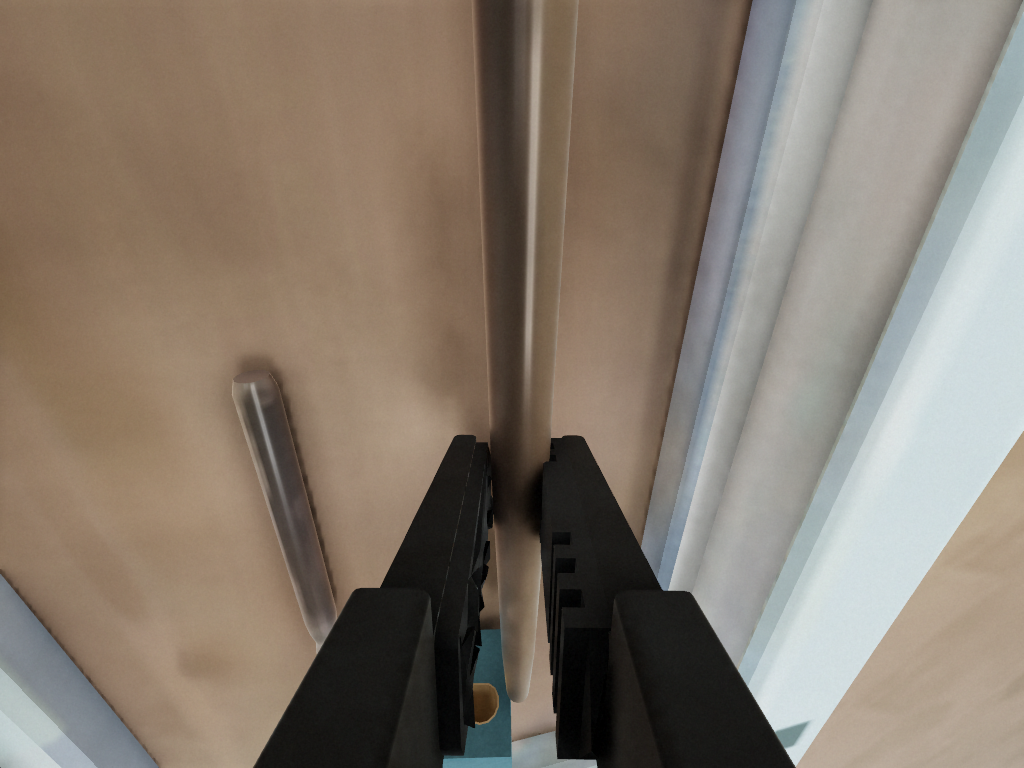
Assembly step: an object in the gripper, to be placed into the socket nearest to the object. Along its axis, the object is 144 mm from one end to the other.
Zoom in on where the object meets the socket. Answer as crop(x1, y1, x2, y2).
crop(440, 570, 630, 760)
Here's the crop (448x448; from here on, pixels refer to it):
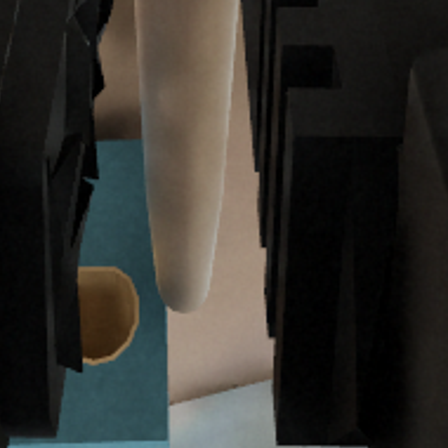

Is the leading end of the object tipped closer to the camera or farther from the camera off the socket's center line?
Farther

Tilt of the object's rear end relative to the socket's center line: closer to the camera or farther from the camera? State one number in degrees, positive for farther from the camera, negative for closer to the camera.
-5.0

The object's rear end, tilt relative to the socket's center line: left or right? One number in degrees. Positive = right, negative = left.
-0.5
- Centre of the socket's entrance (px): (94, 311)
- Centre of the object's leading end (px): (183, 287)
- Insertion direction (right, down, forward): [0.00, 0.89, 0.45]
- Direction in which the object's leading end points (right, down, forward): [0.00, 0.85, 0.52]
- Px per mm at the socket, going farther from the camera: 10.4
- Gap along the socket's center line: 4 mm
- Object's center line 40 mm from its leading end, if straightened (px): (186, 38)
